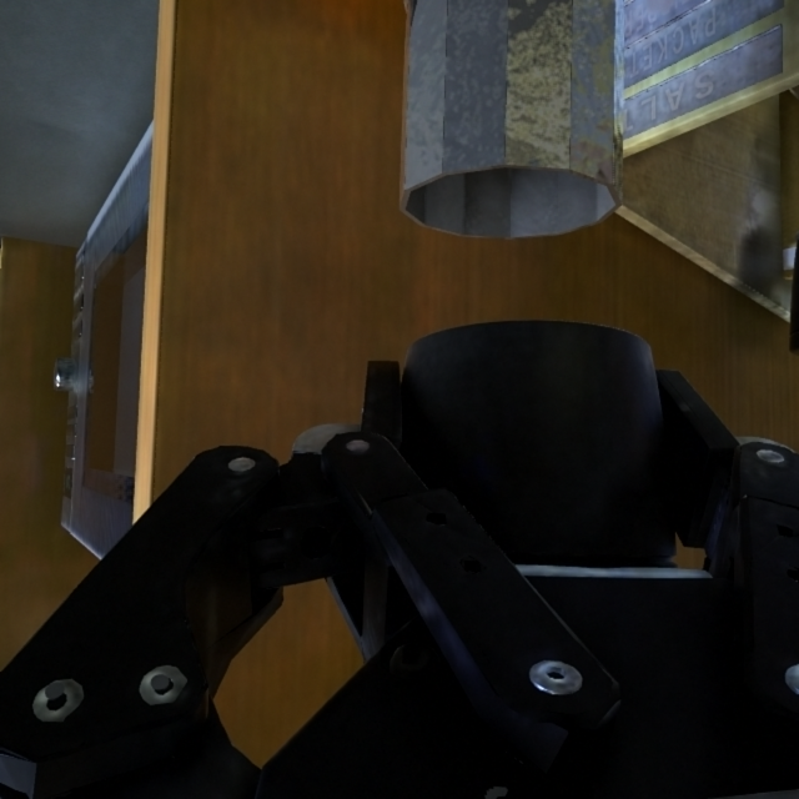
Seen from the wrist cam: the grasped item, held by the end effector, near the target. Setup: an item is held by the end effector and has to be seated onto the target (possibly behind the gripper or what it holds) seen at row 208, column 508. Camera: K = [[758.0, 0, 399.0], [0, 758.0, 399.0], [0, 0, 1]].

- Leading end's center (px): (525, 351)
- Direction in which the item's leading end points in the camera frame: [0.02, -0.98, 0.17]
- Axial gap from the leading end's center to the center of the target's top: 34 mm
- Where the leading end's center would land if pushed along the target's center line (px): (527, 196)

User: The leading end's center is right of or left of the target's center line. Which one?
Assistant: Right

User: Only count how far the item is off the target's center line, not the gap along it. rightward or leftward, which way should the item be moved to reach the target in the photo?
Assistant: leftward

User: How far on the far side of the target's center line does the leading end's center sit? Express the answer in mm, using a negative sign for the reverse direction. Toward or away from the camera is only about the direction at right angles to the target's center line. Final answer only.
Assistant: -7

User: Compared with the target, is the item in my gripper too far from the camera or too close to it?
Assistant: It's too close to the camera.

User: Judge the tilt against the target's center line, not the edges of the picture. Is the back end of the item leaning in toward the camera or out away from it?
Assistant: toward

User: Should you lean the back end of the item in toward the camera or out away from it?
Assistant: away
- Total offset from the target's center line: 9 mm
